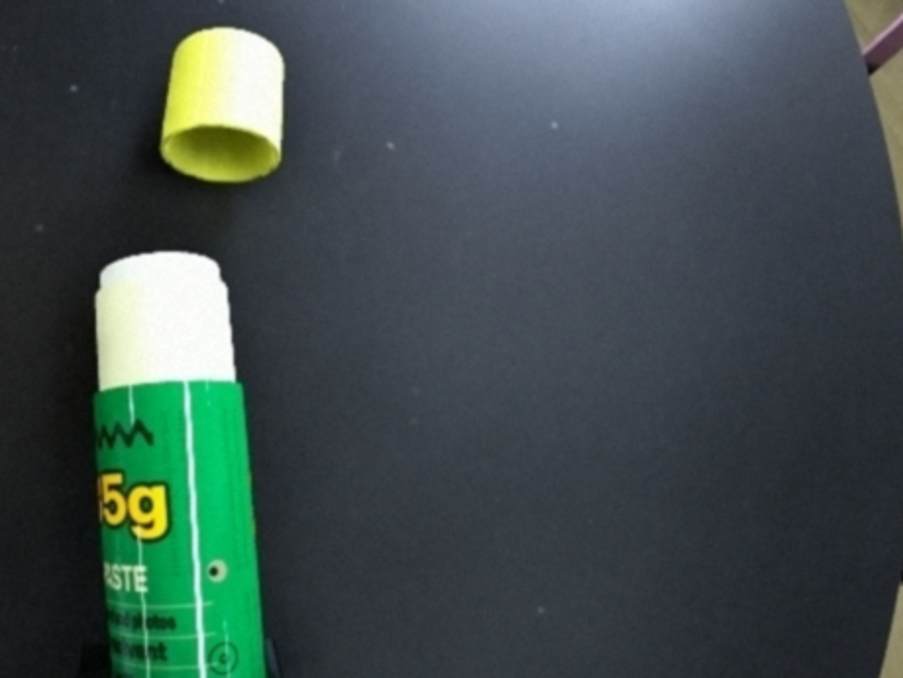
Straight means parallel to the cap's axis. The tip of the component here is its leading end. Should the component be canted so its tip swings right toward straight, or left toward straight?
Right

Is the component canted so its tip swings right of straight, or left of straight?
Left

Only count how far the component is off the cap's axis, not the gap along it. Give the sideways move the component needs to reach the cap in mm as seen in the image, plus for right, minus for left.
+10.7 mm

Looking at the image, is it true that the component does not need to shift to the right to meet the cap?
No

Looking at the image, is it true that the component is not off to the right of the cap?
Yes

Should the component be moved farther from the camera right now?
Yes
